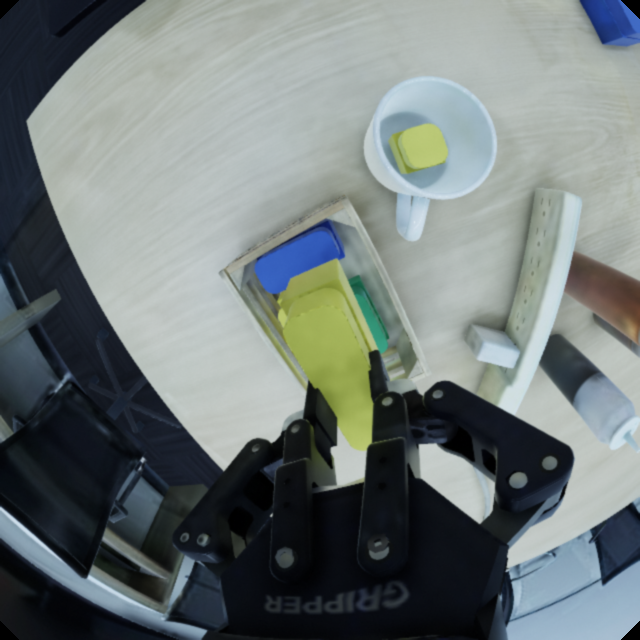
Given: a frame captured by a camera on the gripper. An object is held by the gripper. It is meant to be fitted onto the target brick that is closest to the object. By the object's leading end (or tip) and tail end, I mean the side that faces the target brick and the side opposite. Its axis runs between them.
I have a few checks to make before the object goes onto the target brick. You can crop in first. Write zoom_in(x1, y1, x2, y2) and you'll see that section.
zoom_in(200, 130, 490, 420)
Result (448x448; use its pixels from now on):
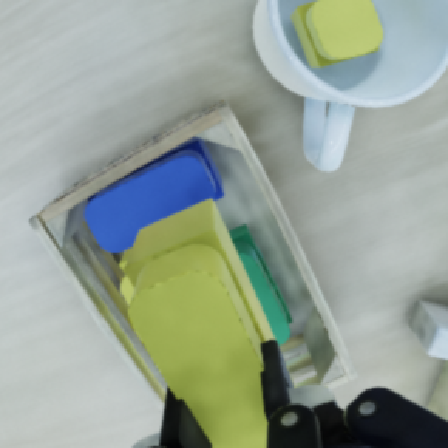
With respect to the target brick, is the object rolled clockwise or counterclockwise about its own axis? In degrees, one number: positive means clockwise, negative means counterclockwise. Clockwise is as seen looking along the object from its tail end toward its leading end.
4
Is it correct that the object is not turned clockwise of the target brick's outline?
No
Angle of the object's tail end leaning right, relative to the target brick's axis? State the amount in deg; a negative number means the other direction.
1
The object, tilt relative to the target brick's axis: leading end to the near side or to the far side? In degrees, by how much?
Near side, 1°
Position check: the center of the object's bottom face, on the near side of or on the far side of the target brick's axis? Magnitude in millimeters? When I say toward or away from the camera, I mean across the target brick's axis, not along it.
Near side, 24 mm
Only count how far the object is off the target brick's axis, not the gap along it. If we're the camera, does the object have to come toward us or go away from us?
away from us
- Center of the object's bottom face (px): (223, 314)
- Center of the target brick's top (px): (250, 307)
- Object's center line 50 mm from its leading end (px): (229, 388)
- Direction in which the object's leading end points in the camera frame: [0.04, -0.44, 0.90]
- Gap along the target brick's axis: 52 mm
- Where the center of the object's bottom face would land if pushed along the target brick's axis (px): (222, 267)
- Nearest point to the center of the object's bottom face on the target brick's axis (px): (257, 359)
